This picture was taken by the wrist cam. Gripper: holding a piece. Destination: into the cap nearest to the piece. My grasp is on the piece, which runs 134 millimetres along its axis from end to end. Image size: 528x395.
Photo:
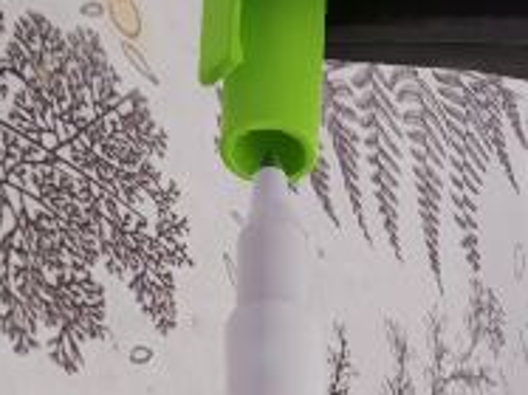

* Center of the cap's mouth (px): (268, 154)
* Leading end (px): (269, 151)
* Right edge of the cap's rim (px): (305, 156)
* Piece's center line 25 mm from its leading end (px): (273, 340)
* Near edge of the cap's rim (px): (269, 129)
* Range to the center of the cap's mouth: 19.4 cm
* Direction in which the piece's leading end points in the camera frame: [-0.04, -0.87, 0.49]
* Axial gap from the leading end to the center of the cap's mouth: 3.1 mm
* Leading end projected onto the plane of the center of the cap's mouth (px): (270, 128)
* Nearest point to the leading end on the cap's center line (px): (266, 176)
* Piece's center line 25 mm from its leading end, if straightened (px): (257, 341)
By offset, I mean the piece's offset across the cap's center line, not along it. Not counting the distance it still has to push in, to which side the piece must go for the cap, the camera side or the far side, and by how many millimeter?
To the far side, 4.3 mm.
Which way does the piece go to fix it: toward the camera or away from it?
Away from the camera, 4.3 mm.
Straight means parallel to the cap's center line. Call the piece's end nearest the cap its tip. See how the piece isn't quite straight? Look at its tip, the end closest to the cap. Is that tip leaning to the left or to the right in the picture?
Left
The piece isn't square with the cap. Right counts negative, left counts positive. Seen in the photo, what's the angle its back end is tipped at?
-4°
